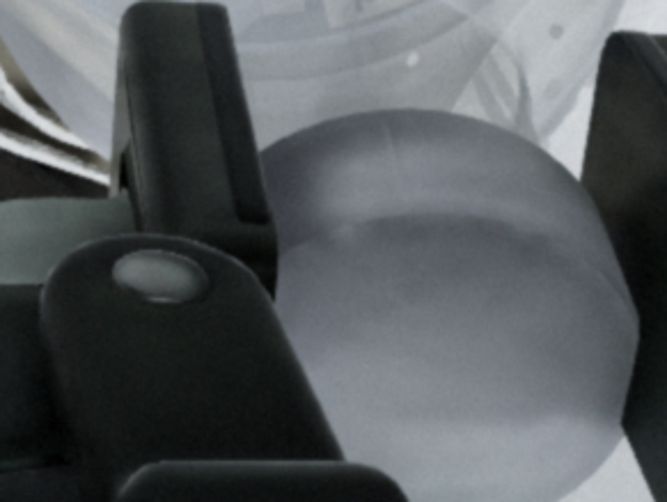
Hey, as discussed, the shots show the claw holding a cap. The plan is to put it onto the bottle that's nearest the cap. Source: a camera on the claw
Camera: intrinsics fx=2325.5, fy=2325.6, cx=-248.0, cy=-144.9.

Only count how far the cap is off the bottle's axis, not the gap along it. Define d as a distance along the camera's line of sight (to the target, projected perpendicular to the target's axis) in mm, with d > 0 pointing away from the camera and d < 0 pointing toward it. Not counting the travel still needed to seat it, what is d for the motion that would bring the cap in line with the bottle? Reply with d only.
-5.2
